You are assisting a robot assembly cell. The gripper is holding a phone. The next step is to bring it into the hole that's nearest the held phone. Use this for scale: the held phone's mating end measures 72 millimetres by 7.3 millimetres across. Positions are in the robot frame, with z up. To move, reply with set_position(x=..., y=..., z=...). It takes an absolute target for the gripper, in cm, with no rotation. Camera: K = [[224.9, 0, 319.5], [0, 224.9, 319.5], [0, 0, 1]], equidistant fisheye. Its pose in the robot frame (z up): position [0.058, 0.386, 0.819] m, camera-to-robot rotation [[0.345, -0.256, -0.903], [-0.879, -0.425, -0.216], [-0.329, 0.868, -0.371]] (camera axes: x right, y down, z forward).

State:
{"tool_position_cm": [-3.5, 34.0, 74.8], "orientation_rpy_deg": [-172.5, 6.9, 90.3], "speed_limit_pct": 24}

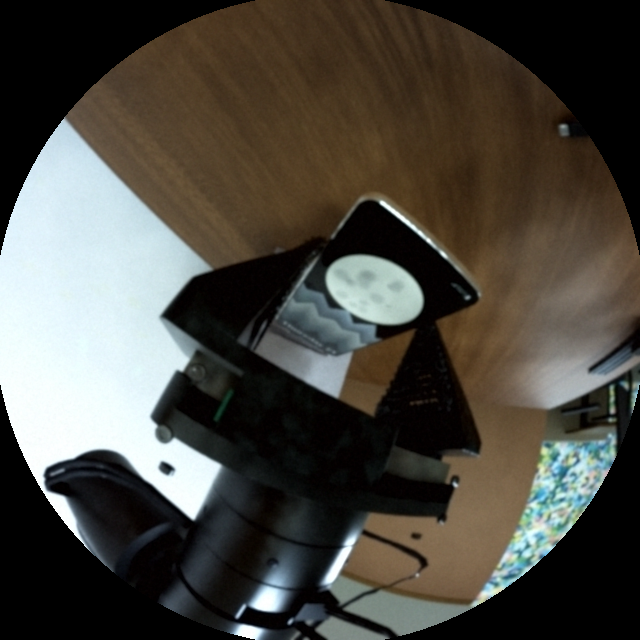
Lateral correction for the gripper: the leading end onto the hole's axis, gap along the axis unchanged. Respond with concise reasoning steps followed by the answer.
Now at [-3.5, 34.0, 74.8]
Move by [0.0, -0.1, -0.2]
x: -3.5 + 0.0 = -3.5
y: 34.0 - 0.1 = 33.9
z: 74.8 - 0.2 = 74.6
Answer: set_position(x=-3.5, y=33.9, z=74.6)

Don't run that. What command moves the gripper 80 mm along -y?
set_position(x=-3.5, y=26.0, z=74.8)
